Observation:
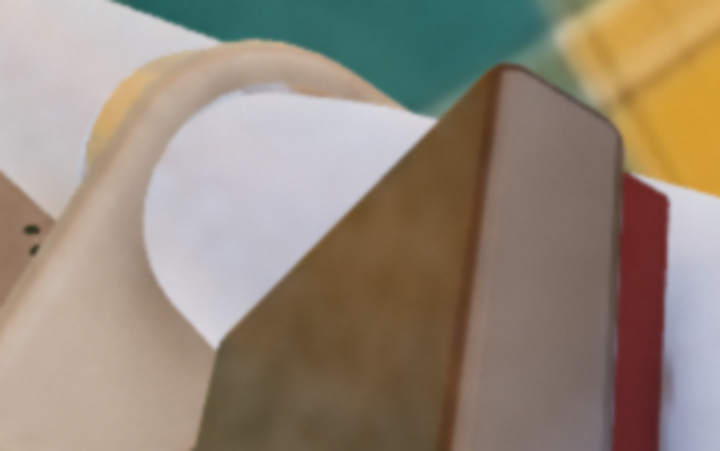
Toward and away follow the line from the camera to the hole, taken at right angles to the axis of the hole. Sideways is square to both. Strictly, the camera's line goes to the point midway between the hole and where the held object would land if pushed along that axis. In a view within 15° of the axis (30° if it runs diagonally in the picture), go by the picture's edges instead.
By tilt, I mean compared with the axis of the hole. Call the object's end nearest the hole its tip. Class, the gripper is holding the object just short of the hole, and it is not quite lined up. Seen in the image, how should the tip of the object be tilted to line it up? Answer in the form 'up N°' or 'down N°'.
up 2°
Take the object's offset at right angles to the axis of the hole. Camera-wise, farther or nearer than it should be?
Nearer
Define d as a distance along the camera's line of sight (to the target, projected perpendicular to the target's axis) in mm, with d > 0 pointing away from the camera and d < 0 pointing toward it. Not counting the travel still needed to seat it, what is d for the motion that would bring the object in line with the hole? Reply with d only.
1.8
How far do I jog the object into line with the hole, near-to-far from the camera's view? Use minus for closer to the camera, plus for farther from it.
+1.8 mm
